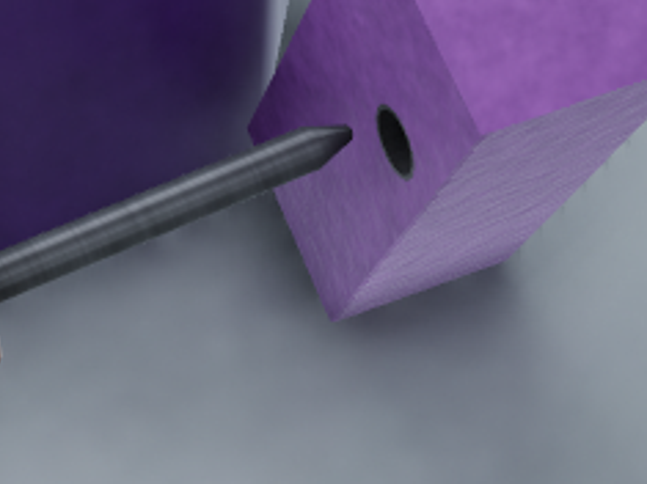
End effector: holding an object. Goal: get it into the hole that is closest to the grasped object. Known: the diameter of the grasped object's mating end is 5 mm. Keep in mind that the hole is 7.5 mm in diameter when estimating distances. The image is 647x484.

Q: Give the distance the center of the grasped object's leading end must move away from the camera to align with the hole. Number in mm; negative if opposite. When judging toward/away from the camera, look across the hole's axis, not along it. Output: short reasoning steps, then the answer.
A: Leading end at (350, 131), hole at (394, 142)
Gap along the axis ≈ 2.5 mm
Pushed straight in, it lands at (371, 124)
Its miss has a component of 15.9 px further from the camera
Scale that way ≈ 3.2 px/mm
Offset = 15.9 / 3.2 = 5.0 mm
Answer: -5.0

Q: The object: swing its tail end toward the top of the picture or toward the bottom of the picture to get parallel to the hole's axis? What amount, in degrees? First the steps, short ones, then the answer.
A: Leading end at (350, 131)
30 mm back along its center line: (103, 233)
If it were straight, that would be at (97, 216)
The difference has a component of 18.4 px toward the bottom of the picture
At about 9.55 px/mm, that's 18.4 / 9.55 = 1.9 mm
Its tail end leans asin(1.9 / 30) = 4° that way, so its leading end points toward the top of the picture
Answer: 4 degrees up
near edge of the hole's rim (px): (406, 138)
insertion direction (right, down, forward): [0.93, -0.27, 0.23]
